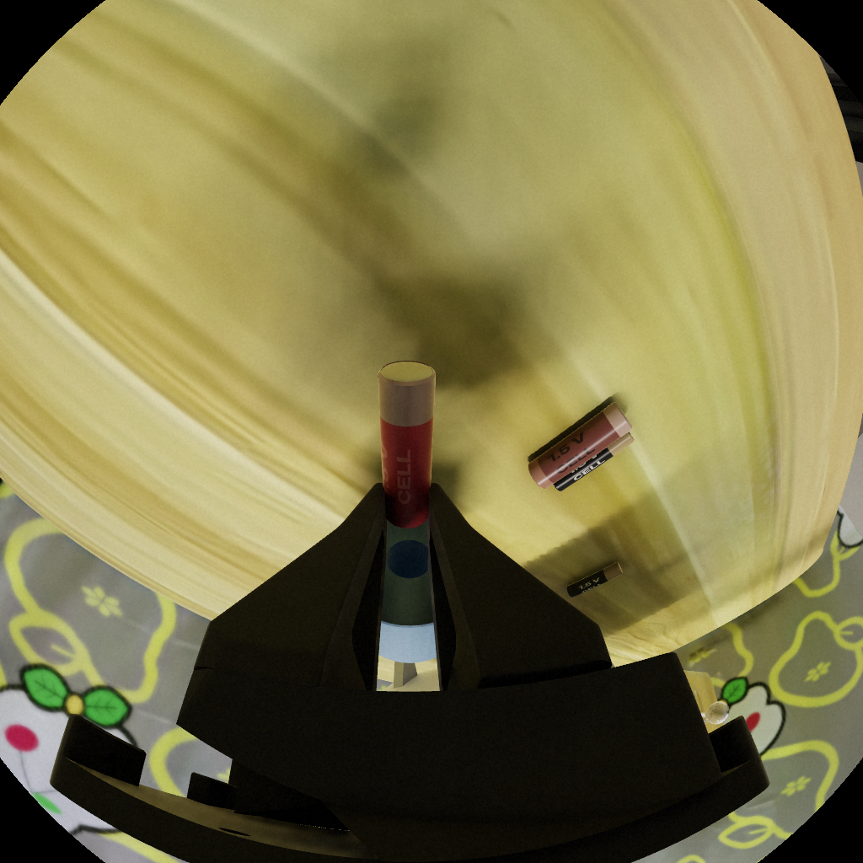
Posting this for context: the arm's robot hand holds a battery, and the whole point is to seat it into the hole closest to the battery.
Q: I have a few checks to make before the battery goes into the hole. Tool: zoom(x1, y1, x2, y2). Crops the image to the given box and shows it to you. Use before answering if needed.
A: zoom(280, 340, 550, 610)
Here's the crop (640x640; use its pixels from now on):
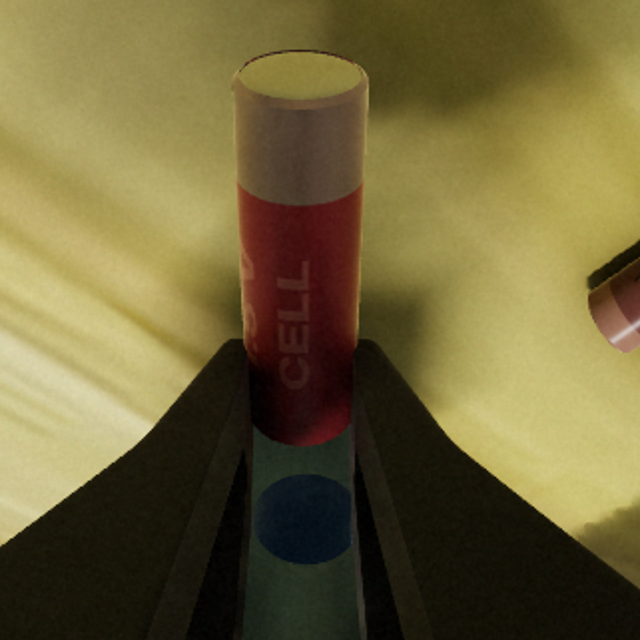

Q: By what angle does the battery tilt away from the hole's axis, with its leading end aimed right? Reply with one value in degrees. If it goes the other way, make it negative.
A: 0

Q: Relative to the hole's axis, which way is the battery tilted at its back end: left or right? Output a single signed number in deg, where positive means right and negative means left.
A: 0

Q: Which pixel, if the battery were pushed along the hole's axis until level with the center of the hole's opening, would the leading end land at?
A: (302, 507)

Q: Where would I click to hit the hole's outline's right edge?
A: (360, 517)

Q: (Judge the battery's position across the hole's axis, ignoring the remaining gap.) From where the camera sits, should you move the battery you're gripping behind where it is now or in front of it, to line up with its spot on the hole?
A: In front

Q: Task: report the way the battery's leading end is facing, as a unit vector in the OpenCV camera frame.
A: [-0.04, 0.84, 0.55]

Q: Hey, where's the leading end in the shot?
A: (301, 415)

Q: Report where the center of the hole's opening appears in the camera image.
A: (306, 517)

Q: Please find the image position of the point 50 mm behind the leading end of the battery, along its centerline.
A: (300, 77)

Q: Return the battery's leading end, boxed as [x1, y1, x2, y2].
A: [250, 381, 352, 453]
